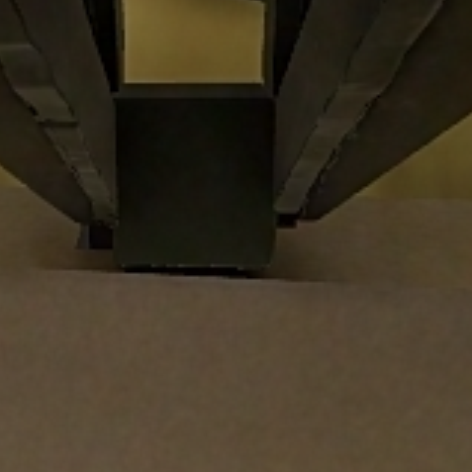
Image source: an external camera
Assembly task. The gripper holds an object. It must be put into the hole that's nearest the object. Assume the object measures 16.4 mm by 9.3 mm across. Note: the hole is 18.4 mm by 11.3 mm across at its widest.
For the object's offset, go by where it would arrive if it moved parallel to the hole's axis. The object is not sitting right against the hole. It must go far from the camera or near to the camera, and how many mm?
Far from the camera, by 6 mm.
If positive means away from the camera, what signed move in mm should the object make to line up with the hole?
+6 mm
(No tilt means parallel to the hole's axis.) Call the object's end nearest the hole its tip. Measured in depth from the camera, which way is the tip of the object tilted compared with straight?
Toward the camera
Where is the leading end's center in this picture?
(192, 251)
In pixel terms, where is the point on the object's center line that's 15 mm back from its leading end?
(192, 114)
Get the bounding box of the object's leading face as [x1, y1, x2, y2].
[113, 233, 274, 271]
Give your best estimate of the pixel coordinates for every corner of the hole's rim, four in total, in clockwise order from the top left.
(88, 204), (238, 209), (244, 256), (74, 248)
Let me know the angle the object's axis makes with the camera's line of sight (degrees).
67°
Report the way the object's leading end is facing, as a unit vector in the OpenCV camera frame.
[0.04, 0.97, 0.25]
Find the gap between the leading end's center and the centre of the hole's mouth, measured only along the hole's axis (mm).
1 mm
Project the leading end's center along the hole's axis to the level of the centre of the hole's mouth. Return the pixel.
(192, 257)
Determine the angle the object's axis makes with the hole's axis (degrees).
6°
